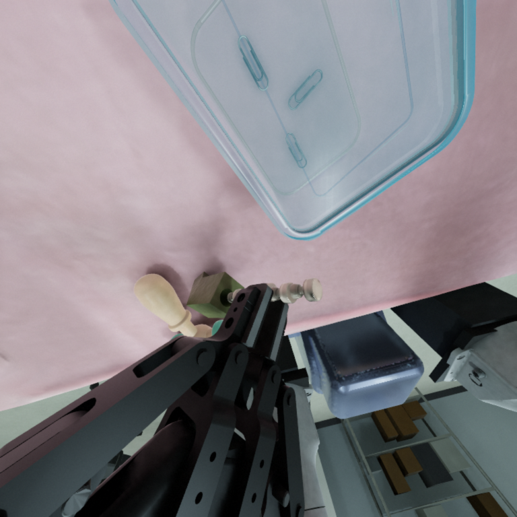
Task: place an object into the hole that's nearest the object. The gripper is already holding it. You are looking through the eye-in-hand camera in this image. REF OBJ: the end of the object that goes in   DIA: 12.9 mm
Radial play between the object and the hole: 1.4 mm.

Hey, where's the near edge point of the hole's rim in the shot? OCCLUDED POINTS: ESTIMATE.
[219, 298]
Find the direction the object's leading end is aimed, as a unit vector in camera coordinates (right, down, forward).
[-0.70, 0.21, 0.68]
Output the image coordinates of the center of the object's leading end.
[230, 297]
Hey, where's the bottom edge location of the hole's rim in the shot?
[227, 306]
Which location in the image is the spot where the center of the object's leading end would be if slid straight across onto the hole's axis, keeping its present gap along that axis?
[229, 297]
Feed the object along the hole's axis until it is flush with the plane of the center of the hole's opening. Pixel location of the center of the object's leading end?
[229, 297]
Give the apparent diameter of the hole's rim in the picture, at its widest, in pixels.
18
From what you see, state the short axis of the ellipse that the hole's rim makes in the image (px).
14
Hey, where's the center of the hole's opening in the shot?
[227, 297]
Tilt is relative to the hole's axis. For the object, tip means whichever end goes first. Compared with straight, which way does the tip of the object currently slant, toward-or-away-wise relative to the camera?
Away from the camera
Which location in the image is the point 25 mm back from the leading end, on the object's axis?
[249, 296]
